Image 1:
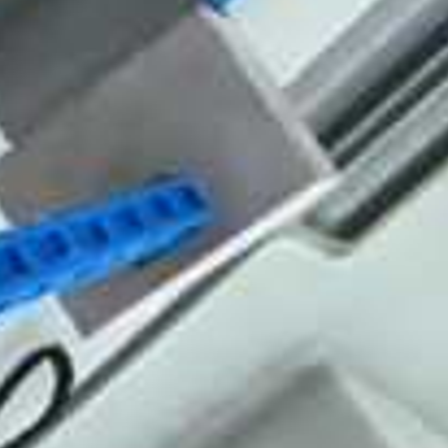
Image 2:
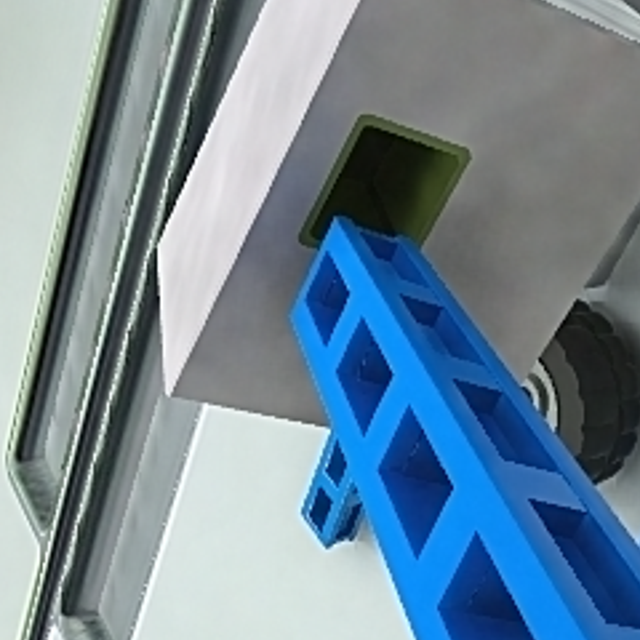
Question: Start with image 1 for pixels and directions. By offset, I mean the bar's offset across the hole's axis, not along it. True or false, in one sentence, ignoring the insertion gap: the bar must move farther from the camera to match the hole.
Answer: True, it must move farther from the camera.
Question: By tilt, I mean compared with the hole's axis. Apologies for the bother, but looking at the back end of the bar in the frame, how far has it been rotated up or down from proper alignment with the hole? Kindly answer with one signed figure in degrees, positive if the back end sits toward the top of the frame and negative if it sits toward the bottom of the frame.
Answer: -7°
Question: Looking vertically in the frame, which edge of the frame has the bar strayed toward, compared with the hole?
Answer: The top edge
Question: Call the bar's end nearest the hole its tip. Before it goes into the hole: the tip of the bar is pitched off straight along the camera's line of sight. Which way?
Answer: Toward the lens
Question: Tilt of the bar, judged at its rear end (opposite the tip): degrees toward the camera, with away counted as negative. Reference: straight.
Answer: -7°
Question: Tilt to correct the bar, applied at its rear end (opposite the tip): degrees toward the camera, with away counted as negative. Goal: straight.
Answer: 7°
